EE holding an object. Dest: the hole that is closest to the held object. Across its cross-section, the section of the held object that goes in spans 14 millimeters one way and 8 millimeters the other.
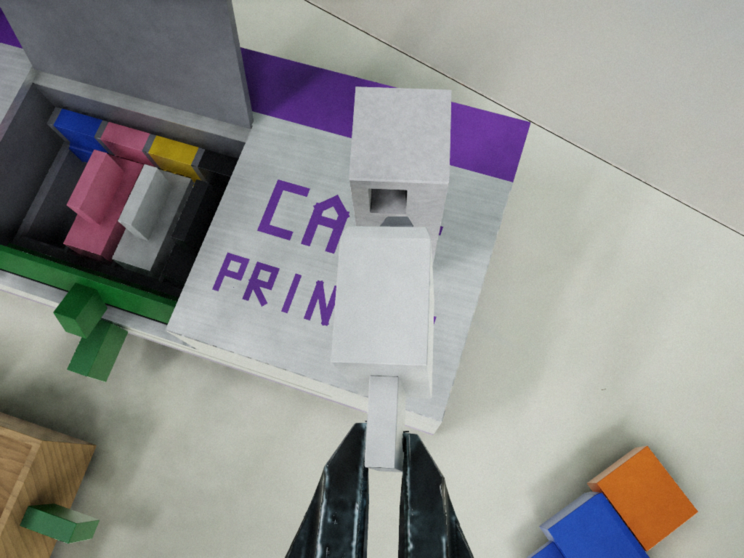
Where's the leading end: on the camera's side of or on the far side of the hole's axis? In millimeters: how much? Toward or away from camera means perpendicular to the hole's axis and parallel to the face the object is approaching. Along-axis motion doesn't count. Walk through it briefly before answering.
Leading end at (398, 224), hole at (387, 202)
Gap along the axis ≈ 9.9 mm
Pushed straight in, it lands at (400, 188)
Its miss has a component of 14.1 px towards the camera
Scale that way ≈ 1.59 px/mm
Offset = 14.1 / 1.59 = 8.9 mm
Answer: camera's side, 8.9 mm

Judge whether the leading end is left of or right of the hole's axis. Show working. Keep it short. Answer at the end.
Leading end at (398, 224), hole at (387, 202)
Gap along the axis ≈ 9.9 mm
Pushed straight in, it lands at (400, 188)
Its miss has a component of 12.1 px right
Scale that way ≈ 3.83 px/mm
Offset = 12.1 / 3.83 = 3.2 mm
Answer: right
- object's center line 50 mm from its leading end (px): (389, 429)
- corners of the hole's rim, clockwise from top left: (367, 188), (407, 190), (406, 214), (370, 212)
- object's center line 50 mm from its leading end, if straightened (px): (388, 429)
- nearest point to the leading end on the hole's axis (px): (385, 236)
